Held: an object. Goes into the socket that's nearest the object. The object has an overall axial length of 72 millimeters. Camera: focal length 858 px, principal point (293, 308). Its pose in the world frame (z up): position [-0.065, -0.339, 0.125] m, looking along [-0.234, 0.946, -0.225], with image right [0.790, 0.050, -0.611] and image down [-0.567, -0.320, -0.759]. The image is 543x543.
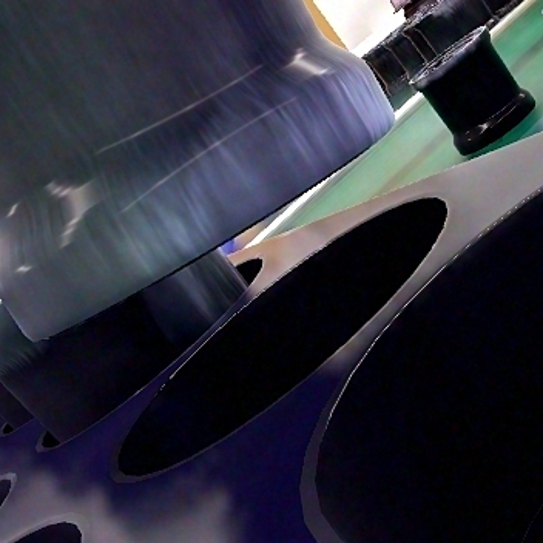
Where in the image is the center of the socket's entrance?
(277, 327)
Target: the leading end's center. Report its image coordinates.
(215, 230)
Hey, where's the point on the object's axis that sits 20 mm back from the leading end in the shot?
(151, 125)
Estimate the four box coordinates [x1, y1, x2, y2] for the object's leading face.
[32, 122, 399, 345]
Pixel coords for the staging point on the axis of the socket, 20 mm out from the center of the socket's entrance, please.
(206, 240)
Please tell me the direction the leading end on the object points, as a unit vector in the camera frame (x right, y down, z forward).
[0.51, 0.84, 0.19]
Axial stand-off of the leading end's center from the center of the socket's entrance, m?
0.0207 m
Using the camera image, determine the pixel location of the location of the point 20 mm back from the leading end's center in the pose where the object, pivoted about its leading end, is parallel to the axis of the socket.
(138, 134)
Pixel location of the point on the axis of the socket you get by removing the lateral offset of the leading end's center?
(203, 236)
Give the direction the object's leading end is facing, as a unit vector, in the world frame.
[-0.12, -0.07, -0.99]
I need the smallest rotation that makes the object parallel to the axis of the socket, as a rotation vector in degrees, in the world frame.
[4, -7, 0]
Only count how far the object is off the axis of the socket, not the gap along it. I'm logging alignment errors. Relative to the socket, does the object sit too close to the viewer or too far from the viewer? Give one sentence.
It sits too close to the viewer.
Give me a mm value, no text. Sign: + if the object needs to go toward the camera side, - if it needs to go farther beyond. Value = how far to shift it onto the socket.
-3.3
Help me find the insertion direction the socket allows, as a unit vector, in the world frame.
[0.00, 0.00, -1.00]
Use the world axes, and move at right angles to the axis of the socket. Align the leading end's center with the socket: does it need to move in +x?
no
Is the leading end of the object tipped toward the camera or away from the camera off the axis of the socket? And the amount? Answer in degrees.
toward, 2°
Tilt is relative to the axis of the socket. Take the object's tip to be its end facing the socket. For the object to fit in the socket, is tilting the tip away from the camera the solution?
Yes
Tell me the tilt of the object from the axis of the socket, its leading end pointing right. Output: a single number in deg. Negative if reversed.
-8
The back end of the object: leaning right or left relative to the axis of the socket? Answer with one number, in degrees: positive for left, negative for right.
-8
